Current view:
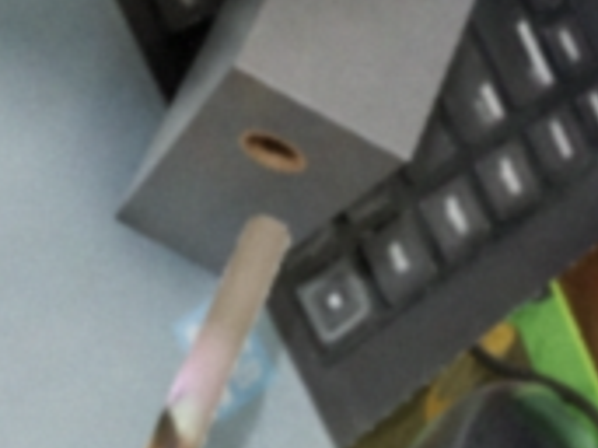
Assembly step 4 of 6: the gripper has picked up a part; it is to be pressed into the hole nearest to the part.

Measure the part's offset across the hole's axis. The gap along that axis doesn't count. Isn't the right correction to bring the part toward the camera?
No
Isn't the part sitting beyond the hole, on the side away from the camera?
No
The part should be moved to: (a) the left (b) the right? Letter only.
a
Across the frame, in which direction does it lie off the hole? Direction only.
right
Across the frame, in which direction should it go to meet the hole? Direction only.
left
